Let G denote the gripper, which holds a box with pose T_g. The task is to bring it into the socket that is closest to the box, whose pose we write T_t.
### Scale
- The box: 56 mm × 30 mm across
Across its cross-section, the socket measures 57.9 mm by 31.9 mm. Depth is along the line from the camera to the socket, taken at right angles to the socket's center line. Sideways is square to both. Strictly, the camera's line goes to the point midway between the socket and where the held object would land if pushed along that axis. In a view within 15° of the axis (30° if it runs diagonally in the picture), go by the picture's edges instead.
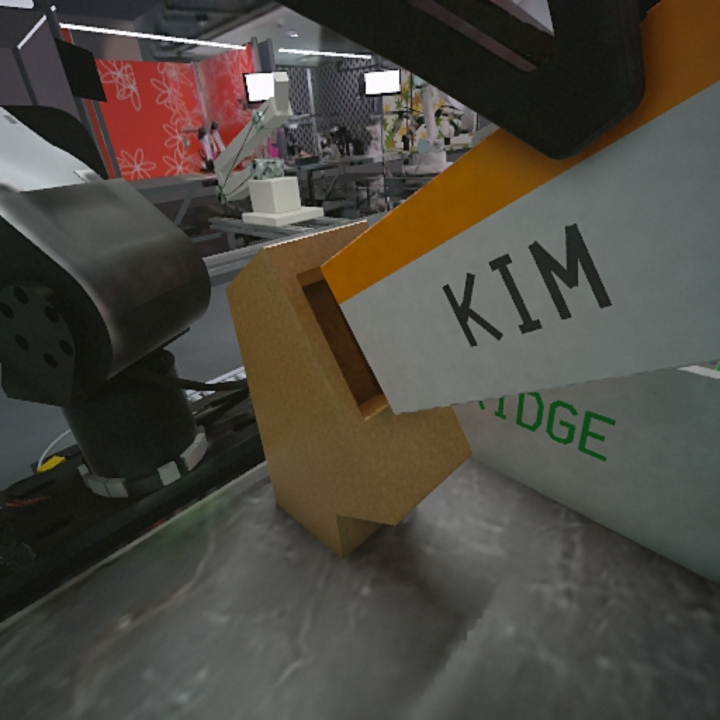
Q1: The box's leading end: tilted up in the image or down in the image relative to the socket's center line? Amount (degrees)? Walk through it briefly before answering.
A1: Leading end at (385, 326)
50 mm back along its center line: (502, 275)
If it were straight, that would be at (501, 276)
The difference has a component of 0.6 px up in the image
At about 3.82 px/mm, that's 0.6 / 3.82 = 0.2 mm
Its back end leans asin(0.2 / 50) = 0° that way
So: 0°
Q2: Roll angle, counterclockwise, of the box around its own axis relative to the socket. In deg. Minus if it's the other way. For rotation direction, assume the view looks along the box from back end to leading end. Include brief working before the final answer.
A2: Across its leading end, its midline runs from (349, 255) to (420, 395)
Matched to the socket, that would run from (352, 254) to (418, 396)
So it's rolled about 2° counterclockwise
So: 2
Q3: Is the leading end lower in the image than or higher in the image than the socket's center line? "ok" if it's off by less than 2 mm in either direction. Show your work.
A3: Leading end at (385, 326), socket at (362, 333)
Gap along the axis ≈ 12.3 mm
Pushed straight in, it lands at (366, 335)
Its miss has a component of 3.2 px down in the image
Scale that way ≈ 2.64 px/mm
Offset = 3.2 / 2.64 = 1.2 mm
So: ok
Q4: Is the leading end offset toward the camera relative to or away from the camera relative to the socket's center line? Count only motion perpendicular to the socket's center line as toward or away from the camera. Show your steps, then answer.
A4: Leading end at (385, 326), socket at (362, 333)
Gap along the axis ≈ 12.3 mm
Pushed straight in, it lands at (366, 335)
Its miss has a component of 3.1 px away from the camera
Scale that way ≈ 2.07 px/mm
Offset = 3.1 / 2.07 = 1.5 mm
So: away
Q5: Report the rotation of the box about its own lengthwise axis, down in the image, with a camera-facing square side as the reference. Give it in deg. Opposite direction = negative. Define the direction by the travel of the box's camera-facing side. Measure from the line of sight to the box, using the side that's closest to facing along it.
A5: 4
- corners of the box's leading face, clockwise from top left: (318, 267), (378, 244), (443, 377), (394, 415)
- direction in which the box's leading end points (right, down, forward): [-0.57, 0.21, 0.80]
